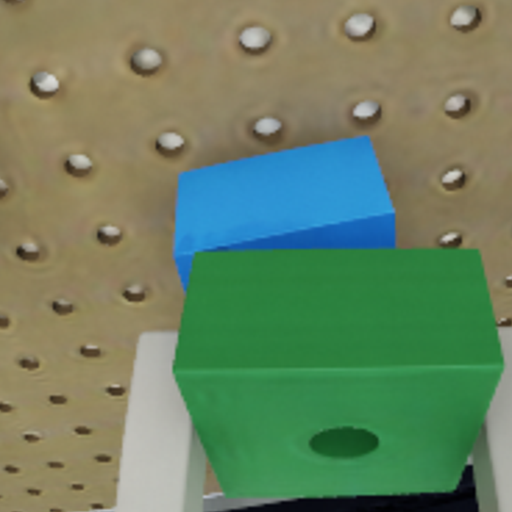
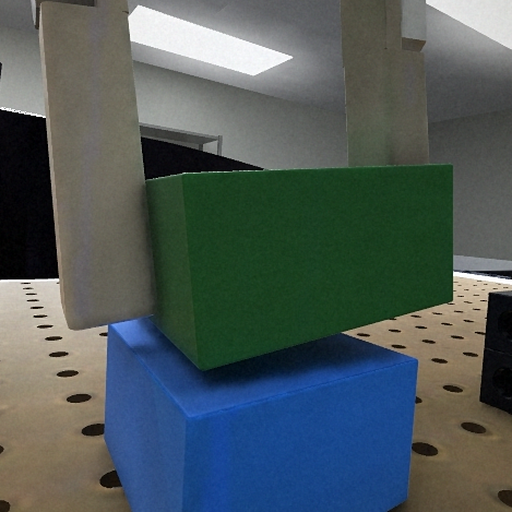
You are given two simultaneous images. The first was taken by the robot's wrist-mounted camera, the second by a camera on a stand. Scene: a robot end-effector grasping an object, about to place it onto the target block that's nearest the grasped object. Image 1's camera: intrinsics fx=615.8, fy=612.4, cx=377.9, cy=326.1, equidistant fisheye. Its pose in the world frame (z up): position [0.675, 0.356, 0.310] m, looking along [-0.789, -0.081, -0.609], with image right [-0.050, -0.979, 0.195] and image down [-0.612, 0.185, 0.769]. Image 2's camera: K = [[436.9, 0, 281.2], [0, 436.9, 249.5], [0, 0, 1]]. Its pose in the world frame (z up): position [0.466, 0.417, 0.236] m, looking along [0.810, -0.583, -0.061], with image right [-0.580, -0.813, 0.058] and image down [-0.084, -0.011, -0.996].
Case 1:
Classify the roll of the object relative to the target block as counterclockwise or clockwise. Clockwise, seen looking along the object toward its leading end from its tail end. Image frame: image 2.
clockwise

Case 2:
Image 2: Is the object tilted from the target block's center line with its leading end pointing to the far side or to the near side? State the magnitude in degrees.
far side, 4.6 deg

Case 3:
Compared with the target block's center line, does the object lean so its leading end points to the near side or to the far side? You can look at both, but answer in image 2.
far side

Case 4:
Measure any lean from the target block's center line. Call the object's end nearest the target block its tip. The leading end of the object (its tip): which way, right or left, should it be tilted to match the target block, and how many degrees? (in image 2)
Left, 6.8°

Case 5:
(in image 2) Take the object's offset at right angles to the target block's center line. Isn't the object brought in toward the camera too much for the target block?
No

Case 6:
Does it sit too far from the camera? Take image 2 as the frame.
Yes.
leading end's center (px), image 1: (337, 334)
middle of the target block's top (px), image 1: (295, 321)
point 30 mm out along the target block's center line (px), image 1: (310, 420)
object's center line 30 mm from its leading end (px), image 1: (339, 442)
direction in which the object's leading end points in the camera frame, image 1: [-0.05, -0.79, 0.61]
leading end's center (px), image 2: (276, 300)
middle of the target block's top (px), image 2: (245, 339)
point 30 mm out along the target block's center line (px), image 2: (252, 212)
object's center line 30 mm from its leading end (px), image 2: (269, 179)
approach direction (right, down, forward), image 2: [-0.06, 1.00, 0.06]
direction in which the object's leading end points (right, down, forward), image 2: [0.06, 0.99, 0.14]
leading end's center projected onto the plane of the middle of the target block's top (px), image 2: (274, 333)
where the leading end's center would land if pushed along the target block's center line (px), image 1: (332, 308)
